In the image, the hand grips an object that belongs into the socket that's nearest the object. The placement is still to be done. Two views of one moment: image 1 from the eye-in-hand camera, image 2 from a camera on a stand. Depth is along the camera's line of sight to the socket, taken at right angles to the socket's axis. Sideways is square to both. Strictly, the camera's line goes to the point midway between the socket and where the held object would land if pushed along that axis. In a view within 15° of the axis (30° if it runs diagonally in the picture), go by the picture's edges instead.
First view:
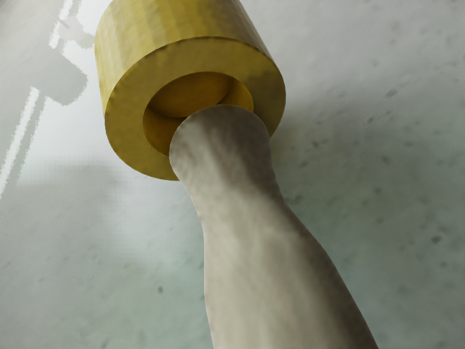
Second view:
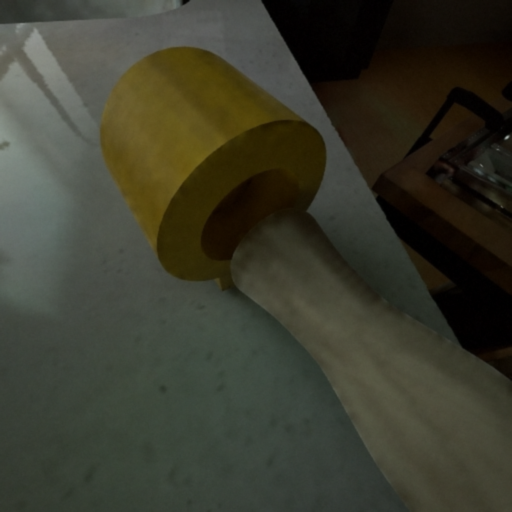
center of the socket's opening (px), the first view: [199, 119]
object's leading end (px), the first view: [216, 140]
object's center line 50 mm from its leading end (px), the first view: [252, 239]
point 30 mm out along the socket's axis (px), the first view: [218, 175]
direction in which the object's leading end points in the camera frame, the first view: [-0.25, -0.66, 0.71]
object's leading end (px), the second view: [265, 243]
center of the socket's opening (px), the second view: [253, 221]
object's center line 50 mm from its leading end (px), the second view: [373, 354]
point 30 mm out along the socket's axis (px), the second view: [307, 284]
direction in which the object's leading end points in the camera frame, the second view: [-0.60, -0.67, 0.43]
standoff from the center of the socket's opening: 7.1 mm
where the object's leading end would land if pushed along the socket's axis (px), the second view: [255, 231]
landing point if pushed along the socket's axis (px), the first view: [212, 128]
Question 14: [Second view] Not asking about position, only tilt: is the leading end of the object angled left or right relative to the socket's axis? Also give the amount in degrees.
left, 4°
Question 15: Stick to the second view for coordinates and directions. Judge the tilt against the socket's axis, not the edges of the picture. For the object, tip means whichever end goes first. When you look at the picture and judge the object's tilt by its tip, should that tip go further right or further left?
The tip should go further right.
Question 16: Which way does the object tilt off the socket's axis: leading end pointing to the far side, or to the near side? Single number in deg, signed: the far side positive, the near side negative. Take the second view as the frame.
4
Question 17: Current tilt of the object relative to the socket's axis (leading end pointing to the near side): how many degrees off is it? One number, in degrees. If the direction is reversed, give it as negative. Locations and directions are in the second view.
-4
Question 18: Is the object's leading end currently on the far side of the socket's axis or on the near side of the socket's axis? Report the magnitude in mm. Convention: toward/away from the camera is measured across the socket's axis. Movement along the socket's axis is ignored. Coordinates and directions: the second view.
far side, 7.2 mm
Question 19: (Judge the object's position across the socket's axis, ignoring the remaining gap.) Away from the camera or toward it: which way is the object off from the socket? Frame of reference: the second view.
away
